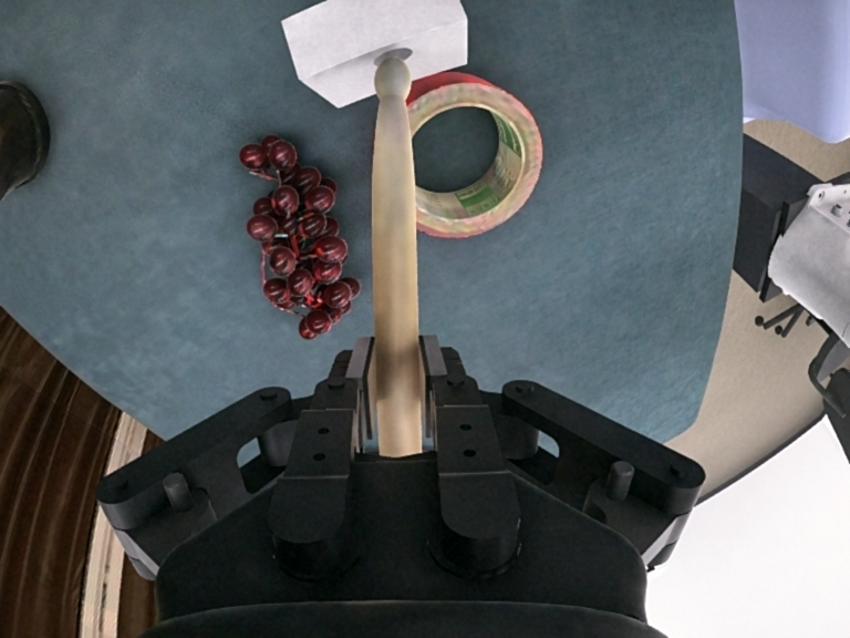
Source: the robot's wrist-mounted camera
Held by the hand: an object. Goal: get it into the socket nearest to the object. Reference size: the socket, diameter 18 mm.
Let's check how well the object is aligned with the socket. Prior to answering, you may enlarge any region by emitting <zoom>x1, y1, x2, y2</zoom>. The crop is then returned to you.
<zoom>300, 10, 490, 200</zoom>
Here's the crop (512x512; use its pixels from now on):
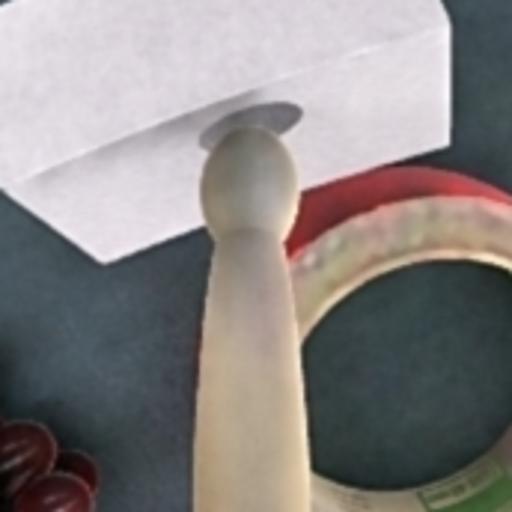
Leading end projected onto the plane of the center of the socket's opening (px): (239, 101)
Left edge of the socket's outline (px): (198, 145)
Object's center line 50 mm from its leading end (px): (250, 423)
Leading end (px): (249, 129)
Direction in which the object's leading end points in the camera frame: [-0.02, -1.00, -0.03]

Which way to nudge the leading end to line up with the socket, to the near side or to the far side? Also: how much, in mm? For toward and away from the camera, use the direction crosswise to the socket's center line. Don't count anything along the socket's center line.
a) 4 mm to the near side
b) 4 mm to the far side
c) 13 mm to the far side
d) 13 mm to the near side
c

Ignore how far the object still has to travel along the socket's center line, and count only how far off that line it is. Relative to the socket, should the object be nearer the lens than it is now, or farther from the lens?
Farther
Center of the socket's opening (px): (250, 127)
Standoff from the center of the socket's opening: 5 mm

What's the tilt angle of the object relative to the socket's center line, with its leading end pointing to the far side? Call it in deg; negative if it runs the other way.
12.8

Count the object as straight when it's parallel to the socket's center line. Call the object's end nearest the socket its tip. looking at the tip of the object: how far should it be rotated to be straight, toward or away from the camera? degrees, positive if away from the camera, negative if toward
-12.8°
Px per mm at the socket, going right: 6.1

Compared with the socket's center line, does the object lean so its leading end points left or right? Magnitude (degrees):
Right, 15.6°

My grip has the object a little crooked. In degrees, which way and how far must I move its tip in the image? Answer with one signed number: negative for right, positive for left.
15.6°
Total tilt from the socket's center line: 20.1°
